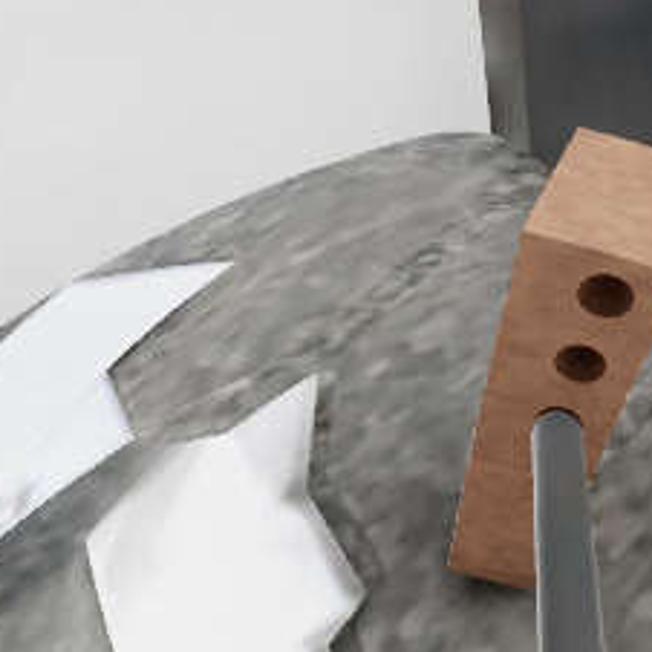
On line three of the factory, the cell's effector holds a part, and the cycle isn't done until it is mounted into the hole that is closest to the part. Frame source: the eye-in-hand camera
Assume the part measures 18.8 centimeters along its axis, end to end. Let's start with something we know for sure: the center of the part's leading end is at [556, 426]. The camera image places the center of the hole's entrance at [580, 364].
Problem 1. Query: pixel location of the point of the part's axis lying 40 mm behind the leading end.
[568, 601]

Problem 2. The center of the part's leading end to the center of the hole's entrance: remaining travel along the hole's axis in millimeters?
20 mm

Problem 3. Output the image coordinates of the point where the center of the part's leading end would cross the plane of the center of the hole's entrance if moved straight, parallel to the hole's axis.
[578, 353]

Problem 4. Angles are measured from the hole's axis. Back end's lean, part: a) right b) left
a

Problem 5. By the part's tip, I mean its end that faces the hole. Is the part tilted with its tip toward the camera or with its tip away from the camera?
It's tilted 12° with its tip away from the camera.

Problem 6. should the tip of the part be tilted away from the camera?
no

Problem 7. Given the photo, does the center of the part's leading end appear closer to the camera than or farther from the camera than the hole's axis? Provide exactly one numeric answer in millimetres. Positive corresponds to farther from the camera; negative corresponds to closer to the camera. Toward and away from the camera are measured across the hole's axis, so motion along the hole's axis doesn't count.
-2

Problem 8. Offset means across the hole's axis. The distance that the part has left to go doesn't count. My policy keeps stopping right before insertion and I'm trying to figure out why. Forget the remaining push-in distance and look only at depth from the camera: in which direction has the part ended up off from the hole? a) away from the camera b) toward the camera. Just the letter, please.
b
